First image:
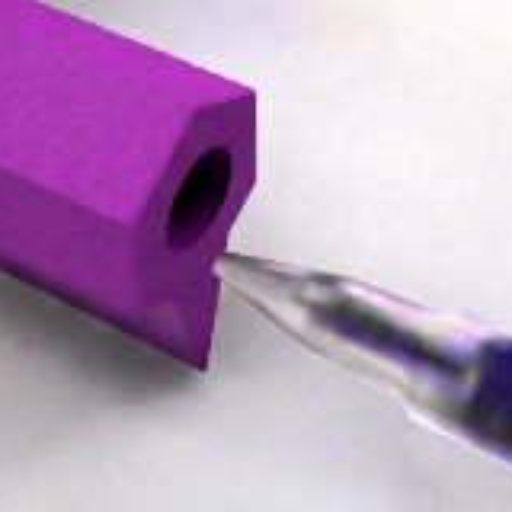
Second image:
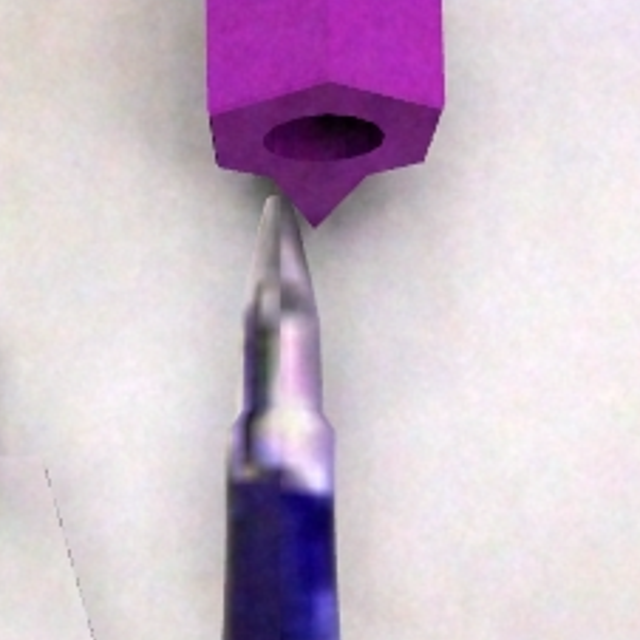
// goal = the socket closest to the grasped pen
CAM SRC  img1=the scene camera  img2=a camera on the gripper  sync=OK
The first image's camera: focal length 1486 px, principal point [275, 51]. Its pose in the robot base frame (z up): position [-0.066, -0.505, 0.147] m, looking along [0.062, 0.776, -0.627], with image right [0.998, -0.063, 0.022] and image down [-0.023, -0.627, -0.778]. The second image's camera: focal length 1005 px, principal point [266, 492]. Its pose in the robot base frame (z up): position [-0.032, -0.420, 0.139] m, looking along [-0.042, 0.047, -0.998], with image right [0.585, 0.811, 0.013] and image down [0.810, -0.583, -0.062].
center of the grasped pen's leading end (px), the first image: [219, 263]
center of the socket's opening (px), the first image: [199, 201]
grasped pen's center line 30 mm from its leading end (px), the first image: [472, 379]
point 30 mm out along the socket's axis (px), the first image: [444, 311]
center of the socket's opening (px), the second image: [323, 140]
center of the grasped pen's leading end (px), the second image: [278, 199]
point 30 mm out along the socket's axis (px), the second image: [330, 410]
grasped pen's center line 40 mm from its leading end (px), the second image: [283, 557]
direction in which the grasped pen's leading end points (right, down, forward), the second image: [-0.01, -1.00, 0.08]
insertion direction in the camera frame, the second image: [-0.02, -1.00, 0.06]
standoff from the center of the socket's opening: 6 mm
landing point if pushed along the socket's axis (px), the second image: [277, 148]
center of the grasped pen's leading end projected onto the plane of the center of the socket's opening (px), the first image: [174, 242]
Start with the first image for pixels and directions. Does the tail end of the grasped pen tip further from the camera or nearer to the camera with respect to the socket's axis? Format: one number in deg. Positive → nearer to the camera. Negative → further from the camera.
+1
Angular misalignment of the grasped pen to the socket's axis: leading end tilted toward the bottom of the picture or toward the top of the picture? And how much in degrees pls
0 degrees
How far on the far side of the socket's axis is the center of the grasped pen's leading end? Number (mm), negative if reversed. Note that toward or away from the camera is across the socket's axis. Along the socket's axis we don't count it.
-2
